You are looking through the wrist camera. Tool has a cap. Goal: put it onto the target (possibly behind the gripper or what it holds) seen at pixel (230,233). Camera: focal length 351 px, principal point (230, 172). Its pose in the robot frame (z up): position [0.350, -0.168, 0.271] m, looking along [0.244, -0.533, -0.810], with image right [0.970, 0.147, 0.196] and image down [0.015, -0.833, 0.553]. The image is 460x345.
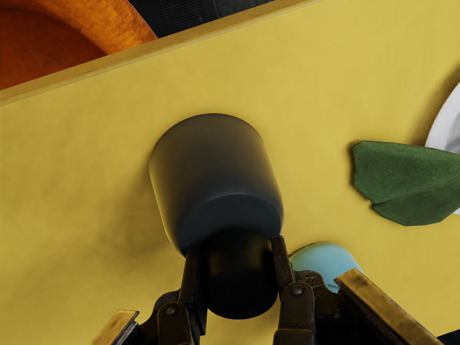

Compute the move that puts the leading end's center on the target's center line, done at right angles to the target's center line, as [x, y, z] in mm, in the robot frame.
[-4.9, 10.1, 0.0]
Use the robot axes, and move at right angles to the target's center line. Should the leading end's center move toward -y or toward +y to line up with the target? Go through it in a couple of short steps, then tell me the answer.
Move to the right ≈ -1.1 mm, along [0.94, 0.35, 0.00]
Move further from the camera ≈ -11.2 mm, along [0.35, -0.94, 0.00]
y: -1.1 × 0.35 + -11.2 × -0.94 = 10.1 mm
Final answer: +y
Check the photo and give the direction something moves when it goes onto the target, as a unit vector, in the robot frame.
[0.00, 0.00, -1.00]
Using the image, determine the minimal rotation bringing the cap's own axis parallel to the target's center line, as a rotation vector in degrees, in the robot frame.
[2, 10, 0]
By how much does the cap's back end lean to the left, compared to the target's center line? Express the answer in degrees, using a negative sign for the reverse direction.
9
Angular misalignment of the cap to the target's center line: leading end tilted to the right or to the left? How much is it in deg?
Right, 9°
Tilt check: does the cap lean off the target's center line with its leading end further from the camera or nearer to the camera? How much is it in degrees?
Further, 5°
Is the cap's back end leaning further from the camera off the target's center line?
No
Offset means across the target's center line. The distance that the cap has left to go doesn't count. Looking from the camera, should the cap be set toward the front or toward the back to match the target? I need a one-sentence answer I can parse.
It should be set toward the front.
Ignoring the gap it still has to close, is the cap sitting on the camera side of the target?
No
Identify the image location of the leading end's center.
(238, 254)
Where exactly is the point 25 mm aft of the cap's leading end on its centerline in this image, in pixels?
(240, 292)
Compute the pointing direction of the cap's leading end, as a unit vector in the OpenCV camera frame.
[-0.02, -0.51, 0.86]
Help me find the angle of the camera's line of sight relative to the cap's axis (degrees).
44°
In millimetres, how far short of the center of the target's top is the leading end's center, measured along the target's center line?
6.3 mm
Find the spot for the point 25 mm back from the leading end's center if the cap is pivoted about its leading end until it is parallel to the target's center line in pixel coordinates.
(249, 293)
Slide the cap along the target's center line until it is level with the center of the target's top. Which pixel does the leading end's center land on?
(236, 246)
